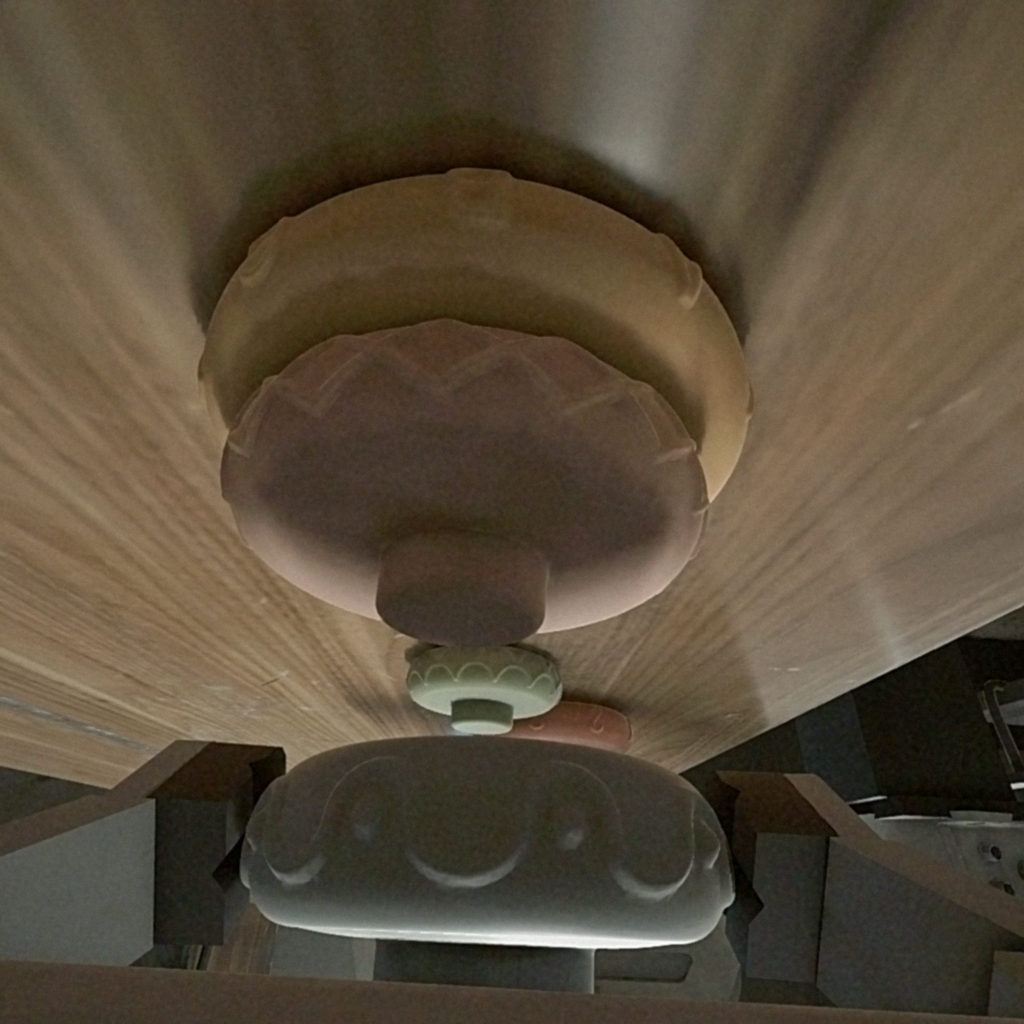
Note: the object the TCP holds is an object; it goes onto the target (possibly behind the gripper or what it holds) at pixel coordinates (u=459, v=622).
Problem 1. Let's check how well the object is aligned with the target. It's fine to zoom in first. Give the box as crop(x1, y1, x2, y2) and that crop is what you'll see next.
crop(250, 484, 790, 1024)
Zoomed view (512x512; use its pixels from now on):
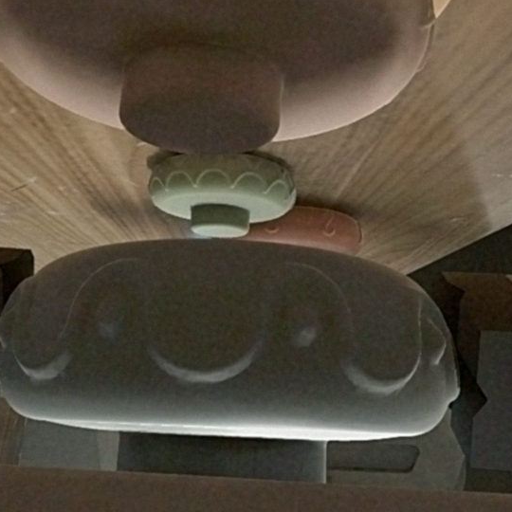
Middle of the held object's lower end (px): (230, 284)
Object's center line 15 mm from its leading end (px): (224, 406)
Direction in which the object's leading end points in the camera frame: [0.04, -0.80, 0.60]
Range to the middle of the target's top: 8.9 cm
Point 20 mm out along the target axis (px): (185, 266)
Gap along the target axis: 21 mm
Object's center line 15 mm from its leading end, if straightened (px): (224, 406)
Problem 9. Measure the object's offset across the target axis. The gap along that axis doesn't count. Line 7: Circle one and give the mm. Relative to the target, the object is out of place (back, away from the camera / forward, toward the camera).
Back, away from the camera, 7 mm
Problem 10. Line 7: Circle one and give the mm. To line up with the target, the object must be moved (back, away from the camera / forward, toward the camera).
Forward, toward the camera, 7 mm
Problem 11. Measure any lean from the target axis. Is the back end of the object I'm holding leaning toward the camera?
Yes.
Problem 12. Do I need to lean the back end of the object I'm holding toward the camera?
No.
